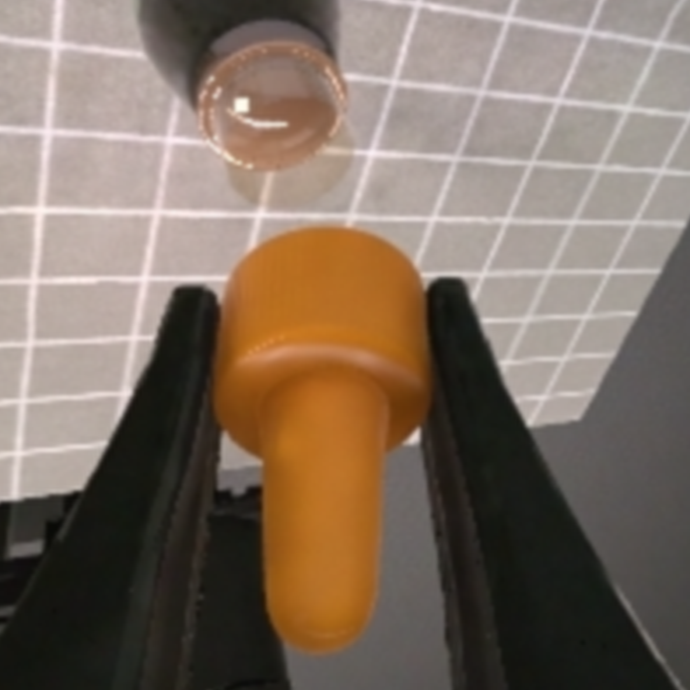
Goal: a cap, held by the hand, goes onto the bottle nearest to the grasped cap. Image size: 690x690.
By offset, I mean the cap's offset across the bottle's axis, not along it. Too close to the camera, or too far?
Too far.

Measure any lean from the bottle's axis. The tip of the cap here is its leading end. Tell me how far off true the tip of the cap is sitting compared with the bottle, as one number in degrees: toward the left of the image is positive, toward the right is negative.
-13.7°

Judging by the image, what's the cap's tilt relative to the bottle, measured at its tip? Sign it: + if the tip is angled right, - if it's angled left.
13.7°

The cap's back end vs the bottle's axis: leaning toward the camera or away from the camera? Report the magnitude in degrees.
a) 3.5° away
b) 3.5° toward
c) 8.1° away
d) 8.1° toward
b

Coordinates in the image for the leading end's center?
[325, 300]

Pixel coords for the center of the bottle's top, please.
[277, 116]

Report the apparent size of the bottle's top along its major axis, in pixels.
126

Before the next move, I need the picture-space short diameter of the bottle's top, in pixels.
104

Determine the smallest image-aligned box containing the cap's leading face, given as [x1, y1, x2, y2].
[223, 223, 424, 368]

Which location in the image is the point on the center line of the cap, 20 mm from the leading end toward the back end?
[323, 417]

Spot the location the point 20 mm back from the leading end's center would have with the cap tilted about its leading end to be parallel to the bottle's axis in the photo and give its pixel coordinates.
[360, 412]

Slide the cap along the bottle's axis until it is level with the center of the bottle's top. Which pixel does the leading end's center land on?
[276, 147]
